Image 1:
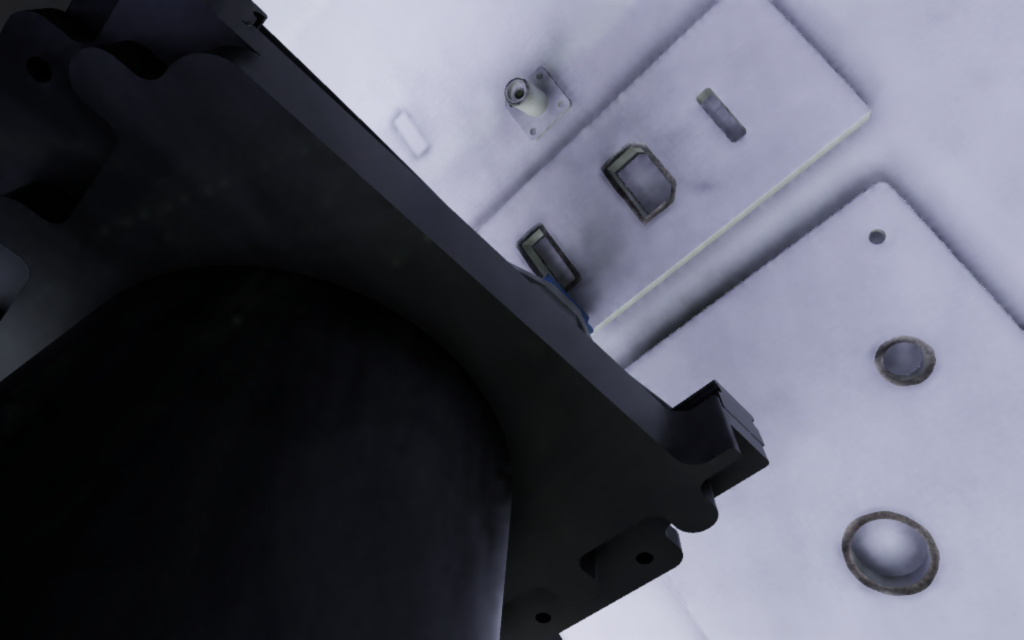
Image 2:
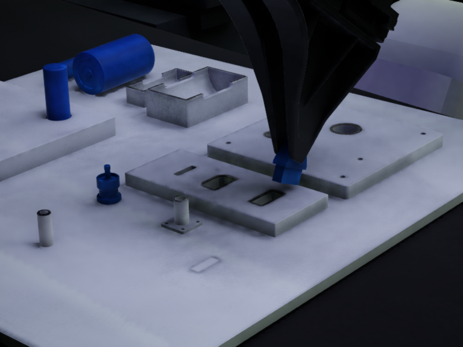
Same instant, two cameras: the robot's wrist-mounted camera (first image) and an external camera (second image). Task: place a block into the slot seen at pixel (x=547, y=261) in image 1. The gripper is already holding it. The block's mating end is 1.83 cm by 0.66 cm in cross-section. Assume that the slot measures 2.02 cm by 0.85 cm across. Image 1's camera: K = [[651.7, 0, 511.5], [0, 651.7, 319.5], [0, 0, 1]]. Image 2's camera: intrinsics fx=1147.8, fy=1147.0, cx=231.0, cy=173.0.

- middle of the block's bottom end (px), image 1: [561, 302]
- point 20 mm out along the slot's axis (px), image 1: [519, 258]
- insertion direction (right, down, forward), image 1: [0.44, -0.05, 0.90]
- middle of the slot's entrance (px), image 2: [266, 197]
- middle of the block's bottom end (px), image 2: [285, 182]
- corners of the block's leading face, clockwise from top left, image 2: [271, 180], [289, 182], [298, 185], [280, 183]
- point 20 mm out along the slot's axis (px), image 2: [266, 165]
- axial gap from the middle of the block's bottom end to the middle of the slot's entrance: 5 mm
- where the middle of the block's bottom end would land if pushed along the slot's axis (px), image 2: [285, 190]
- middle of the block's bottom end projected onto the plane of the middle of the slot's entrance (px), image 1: [567, 301]
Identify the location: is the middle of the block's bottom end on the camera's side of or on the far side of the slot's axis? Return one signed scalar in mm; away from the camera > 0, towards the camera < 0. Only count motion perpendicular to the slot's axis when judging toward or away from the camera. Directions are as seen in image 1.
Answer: -7
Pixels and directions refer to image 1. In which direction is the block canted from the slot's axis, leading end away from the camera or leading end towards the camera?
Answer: away
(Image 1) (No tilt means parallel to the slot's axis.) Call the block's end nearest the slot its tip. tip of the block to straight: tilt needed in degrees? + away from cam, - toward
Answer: -15°
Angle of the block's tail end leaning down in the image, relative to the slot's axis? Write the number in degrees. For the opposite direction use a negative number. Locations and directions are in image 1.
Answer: 18
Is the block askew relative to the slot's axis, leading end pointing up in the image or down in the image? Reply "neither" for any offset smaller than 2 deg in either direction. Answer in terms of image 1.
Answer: up
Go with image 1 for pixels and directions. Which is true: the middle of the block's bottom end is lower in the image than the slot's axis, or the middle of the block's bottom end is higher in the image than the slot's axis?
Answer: lower
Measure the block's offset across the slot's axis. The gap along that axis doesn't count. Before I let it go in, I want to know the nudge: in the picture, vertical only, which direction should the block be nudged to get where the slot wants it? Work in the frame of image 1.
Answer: Up
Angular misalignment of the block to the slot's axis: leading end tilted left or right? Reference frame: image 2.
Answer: left
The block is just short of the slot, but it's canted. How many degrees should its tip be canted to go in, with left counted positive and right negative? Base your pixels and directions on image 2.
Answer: -14°
